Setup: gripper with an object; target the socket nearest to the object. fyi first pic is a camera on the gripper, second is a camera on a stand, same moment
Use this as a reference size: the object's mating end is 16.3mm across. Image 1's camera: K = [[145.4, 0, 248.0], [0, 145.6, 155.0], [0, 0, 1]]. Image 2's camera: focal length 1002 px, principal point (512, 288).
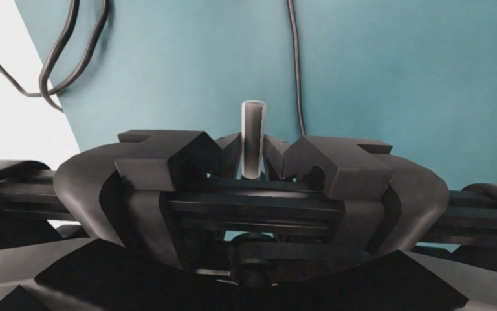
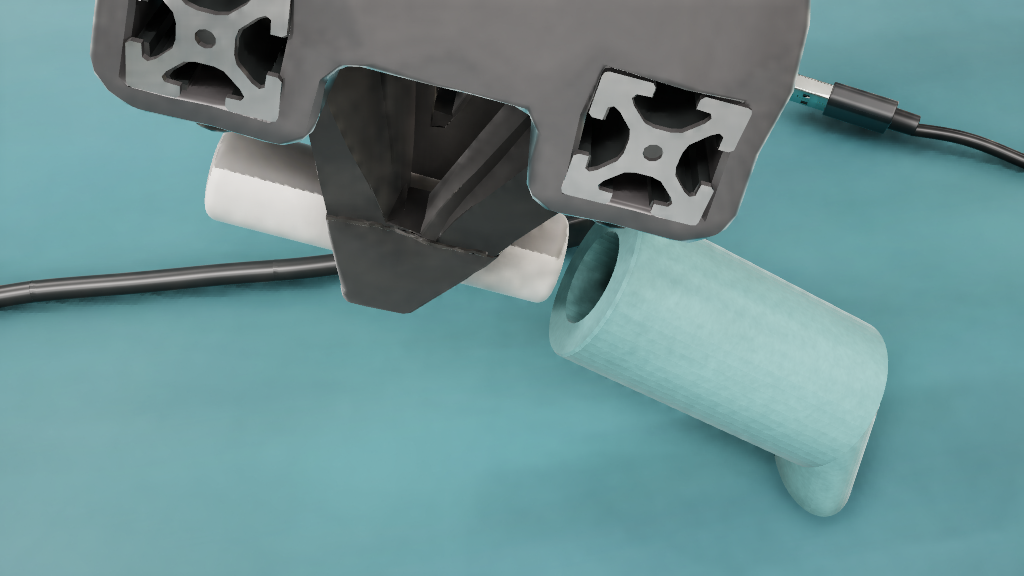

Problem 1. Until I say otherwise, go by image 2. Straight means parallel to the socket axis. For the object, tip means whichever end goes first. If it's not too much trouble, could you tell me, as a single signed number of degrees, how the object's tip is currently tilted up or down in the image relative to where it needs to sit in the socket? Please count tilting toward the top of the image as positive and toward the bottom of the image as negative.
+11°
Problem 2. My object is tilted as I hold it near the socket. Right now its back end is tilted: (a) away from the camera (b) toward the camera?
a
